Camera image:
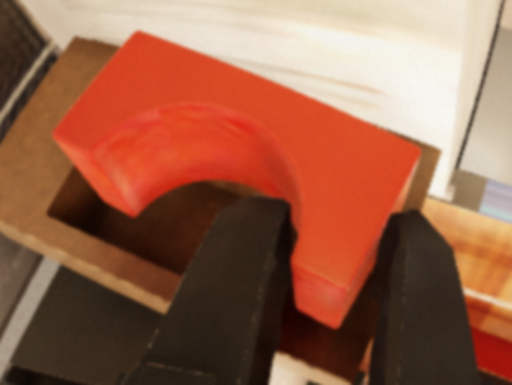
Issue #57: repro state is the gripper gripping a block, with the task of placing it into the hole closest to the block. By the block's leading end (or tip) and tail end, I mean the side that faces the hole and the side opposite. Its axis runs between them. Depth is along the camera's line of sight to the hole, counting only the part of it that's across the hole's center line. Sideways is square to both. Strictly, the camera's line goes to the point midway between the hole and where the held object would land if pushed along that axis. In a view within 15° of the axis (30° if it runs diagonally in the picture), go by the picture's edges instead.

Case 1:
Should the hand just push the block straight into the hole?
Not yet. Turn the block 6 degrees anticlockwise, as seen from its tail end. Shift the block 13.1 mm to the left and 7.1 mm away from the viewer. Then guide it straight in.
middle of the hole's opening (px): (180, 206)
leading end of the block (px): (244, 207)
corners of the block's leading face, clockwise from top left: (169, 108), (399, 217), (337, 332), (102, 200)
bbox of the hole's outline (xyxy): [44, 117, 332, 318]
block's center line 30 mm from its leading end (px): (224, 135)
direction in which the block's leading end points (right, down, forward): [0.12, 0.33, 0.94]
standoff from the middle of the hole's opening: 1.4 mm
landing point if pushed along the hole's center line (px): (245, 210)
